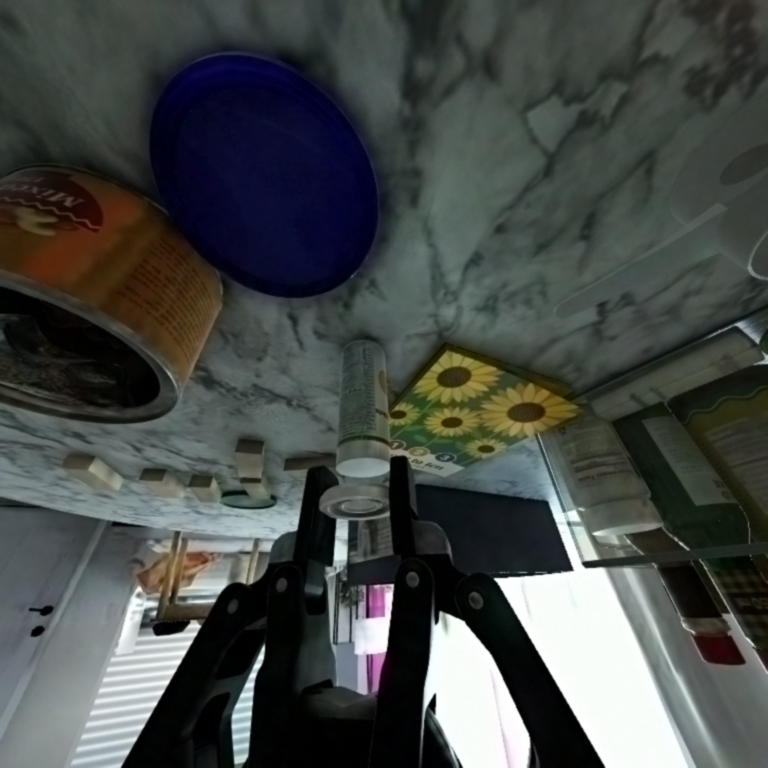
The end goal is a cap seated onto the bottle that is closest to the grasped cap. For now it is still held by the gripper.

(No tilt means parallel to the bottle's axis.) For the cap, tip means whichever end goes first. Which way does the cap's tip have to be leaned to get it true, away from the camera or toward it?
Toward

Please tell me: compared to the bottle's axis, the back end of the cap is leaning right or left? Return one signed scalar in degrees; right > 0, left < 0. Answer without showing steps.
0

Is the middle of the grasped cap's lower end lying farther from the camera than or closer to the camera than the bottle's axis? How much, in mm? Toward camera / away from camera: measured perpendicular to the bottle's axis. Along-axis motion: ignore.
Closer, 18 mm
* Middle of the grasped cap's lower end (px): (359, 495)
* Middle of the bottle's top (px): (363, 468)
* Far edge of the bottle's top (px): (363, 478)
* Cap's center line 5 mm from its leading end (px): (359, 507)
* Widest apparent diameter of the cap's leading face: 73 px
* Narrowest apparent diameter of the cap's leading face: 25 px
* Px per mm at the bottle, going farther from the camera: 0.7
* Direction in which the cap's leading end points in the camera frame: [-0.04, -0.77, 0.64]
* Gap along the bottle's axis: 18 mm
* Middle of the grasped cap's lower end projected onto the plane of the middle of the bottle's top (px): (360, 455)
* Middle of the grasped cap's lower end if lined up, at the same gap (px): (363, 505)
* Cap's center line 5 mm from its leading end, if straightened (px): (359, 507)
